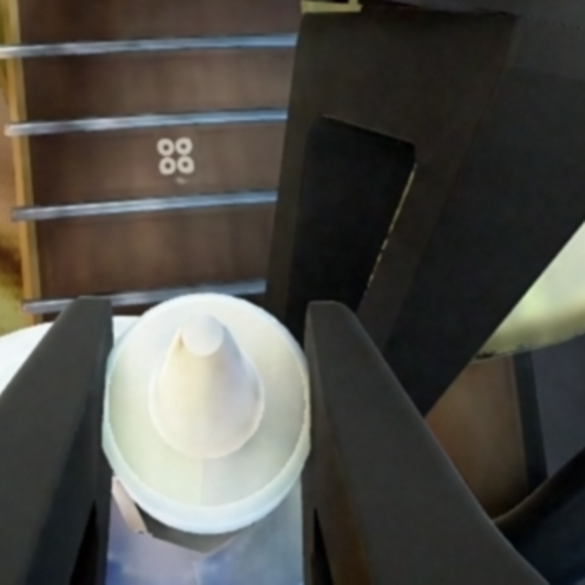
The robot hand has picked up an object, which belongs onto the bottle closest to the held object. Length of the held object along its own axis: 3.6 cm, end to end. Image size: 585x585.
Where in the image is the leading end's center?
(207, 423)
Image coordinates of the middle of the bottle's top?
(198, 470)
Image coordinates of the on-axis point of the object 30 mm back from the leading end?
(203, 351)
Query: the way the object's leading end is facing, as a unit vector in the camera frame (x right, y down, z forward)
[0.02, 0.45, 0.89]
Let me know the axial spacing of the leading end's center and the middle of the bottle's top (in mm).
3.9 mm
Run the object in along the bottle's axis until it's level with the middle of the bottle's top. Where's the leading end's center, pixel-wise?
(194, 423)
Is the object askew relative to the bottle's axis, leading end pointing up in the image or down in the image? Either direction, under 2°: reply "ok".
down
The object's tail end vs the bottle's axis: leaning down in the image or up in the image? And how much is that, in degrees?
up, 7°
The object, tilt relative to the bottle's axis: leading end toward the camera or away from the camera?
away
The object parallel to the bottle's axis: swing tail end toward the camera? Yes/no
no
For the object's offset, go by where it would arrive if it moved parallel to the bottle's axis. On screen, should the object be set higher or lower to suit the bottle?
lower
